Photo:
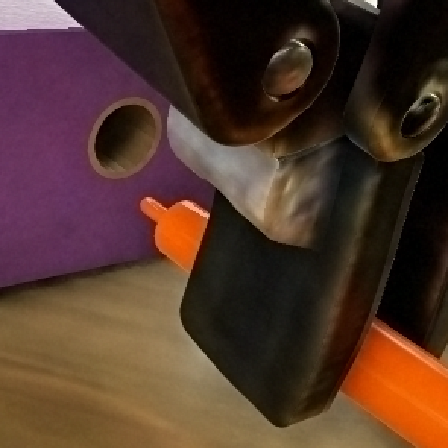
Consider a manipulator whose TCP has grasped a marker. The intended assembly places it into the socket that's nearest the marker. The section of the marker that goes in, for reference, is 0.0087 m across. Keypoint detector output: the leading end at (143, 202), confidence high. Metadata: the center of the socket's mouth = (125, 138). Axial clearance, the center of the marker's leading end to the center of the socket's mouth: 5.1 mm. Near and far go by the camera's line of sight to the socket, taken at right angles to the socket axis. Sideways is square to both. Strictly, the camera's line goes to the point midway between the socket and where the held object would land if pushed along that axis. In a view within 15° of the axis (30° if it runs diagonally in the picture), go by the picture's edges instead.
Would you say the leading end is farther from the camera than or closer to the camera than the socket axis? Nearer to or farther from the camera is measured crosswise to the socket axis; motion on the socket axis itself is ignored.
farther
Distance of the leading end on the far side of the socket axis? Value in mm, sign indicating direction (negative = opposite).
6.0
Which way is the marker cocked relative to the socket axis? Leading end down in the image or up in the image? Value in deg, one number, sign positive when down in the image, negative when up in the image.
1
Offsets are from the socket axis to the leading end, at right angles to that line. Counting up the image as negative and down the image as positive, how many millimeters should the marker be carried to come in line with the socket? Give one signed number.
-6.4 mm
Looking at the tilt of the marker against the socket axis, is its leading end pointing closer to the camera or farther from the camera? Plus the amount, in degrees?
farther, 1°
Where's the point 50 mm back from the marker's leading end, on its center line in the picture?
(382, 369)
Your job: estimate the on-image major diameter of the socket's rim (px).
73 px
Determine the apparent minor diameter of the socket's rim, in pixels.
55 px
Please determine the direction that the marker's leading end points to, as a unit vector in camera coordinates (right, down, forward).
[-0.60, -0.33, 0.73]
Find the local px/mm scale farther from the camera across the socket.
4.9
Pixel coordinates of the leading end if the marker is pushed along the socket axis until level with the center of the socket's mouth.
(125, 189)
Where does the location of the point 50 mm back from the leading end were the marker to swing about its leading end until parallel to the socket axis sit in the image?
(382, 375)
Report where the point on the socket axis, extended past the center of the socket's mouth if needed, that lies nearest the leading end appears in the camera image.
(144, 150)
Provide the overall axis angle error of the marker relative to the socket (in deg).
1°
